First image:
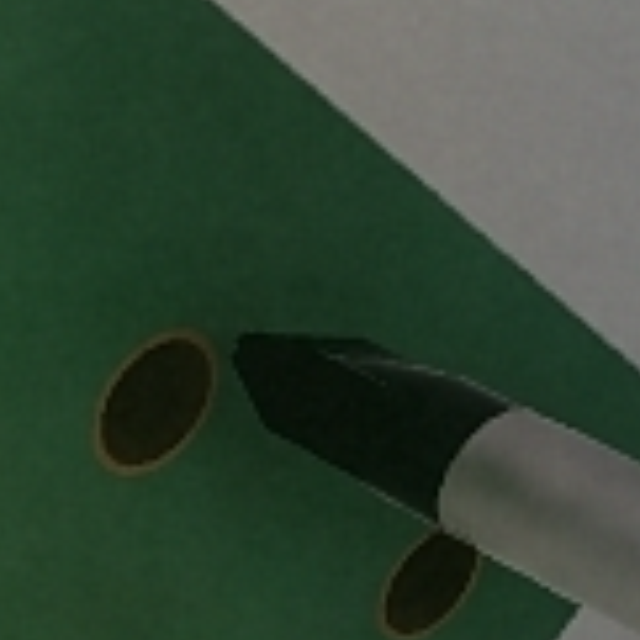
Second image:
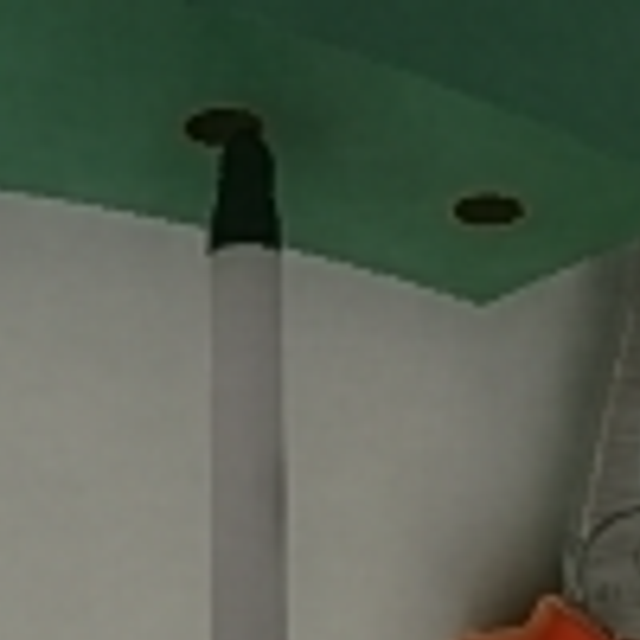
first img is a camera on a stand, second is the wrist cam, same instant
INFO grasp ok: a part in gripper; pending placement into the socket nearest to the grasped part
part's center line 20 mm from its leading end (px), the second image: (245, 313)
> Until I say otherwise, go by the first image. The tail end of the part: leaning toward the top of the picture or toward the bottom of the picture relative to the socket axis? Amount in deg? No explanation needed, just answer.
1° down
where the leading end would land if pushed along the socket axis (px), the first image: (200, 325)
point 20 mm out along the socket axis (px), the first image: (488, 583)
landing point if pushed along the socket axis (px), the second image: (244, 105)
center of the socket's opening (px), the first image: (156, 403)
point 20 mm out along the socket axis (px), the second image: (225, 303)
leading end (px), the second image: (244, 129)
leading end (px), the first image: (245, 347)
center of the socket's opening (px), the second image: (223, 127)
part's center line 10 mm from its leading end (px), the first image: (410, 431)
